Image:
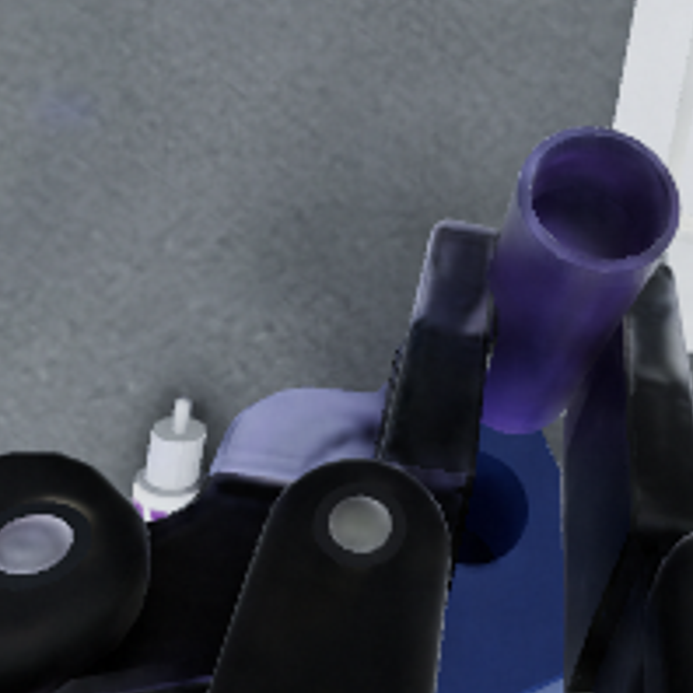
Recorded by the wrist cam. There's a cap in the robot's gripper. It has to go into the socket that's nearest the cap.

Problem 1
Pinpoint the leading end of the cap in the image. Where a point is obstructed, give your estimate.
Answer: (515, 375)

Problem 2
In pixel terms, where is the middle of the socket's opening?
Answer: (470, 505)

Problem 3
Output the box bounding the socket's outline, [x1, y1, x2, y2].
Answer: [411, 450, 528, 565]

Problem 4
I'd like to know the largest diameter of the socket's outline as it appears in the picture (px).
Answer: 118

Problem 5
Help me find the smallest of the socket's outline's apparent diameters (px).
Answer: 113

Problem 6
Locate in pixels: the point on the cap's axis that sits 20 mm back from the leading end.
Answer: (545, 311)

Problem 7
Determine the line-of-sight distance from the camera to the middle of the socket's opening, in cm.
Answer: 14.9 cm

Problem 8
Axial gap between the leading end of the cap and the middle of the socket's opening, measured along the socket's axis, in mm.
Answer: 33.1 mm

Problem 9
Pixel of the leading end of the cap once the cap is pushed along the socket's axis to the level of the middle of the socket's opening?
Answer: (475, 492)

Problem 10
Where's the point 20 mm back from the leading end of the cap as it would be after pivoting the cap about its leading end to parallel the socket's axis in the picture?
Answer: (547, 279)

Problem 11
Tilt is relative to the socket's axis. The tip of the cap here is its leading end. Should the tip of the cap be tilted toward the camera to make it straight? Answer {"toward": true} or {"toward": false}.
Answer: {"toward": true}

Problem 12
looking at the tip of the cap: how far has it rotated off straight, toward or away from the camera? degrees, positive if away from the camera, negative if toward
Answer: +11°

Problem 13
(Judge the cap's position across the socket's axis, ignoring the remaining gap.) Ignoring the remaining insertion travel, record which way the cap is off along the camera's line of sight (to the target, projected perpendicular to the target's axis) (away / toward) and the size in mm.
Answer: Away, 2.1 mm

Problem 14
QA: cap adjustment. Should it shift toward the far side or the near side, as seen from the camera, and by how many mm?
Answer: Near side, 2.1 mm

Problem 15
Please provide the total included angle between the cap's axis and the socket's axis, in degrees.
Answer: 11
